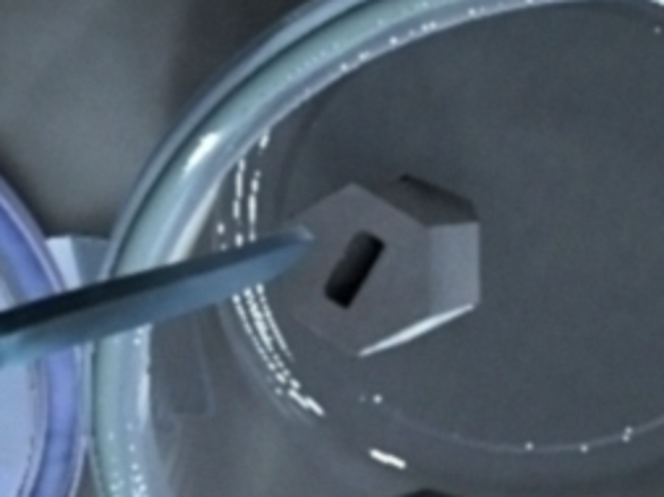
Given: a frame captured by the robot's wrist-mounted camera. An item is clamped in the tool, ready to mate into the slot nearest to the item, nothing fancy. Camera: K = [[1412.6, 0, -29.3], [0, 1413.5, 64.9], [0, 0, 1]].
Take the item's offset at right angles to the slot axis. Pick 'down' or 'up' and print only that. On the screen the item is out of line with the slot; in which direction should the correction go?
down
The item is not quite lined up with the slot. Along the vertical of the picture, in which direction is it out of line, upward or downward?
Upward
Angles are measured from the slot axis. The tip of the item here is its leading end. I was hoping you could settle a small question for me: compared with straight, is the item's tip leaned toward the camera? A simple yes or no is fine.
Yes
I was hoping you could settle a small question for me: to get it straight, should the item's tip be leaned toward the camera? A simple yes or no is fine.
No
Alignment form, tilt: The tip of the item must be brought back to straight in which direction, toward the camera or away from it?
The tip must be brought back 2.4° away from the camera.
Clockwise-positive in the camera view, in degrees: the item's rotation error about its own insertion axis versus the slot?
16.9°
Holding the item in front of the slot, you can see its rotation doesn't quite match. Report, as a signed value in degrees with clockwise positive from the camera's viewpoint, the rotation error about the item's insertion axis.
+16.9 degrees
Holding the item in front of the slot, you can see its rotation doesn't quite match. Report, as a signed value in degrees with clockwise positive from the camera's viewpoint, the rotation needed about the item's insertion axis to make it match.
-16.9 degrees
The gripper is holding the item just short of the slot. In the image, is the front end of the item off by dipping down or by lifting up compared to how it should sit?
up
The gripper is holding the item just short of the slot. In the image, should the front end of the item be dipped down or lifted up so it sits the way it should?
down
